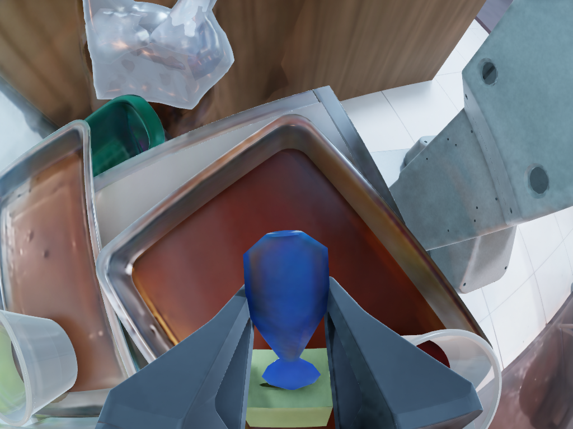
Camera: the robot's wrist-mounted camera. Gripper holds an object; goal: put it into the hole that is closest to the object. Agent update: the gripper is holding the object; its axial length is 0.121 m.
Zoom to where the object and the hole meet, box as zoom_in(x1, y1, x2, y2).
zoom_in(210, 230, 380, 400)
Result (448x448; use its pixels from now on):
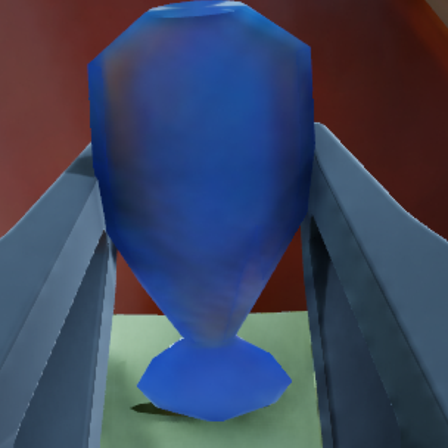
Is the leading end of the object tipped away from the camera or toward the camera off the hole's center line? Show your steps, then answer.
If it were straight, the object would be seen about 22° from end-on
It's seen about 21° from end-on
Its tail end leans 22 - 21 = 1° toward the camera, so its leading end points away from the camera
Final answer: away
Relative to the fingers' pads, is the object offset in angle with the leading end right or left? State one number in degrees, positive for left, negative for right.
0
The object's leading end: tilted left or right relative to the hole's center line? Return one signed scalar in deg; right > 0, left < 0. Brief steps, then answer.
Leading end at (216, 415)
50 mm back along its center line: (212, 323)
If it were straight, that would be at (209, 316)
The difference has a component of 1.8 px right
At about 5.44 px/mm, that's 1.8 / 5.44 = 0.3 mm
Its tail end leans asin(0.3 / 50) = 0° that way
Final answer: 0
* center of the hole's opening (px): (202, 406)
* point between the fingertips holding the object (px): (207, 160)
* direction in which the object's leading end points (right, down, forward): [0.03, 0.84, 0.54]
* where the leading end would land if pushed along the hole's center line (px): (216, 417)
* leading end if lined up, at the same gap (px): (202, 405)
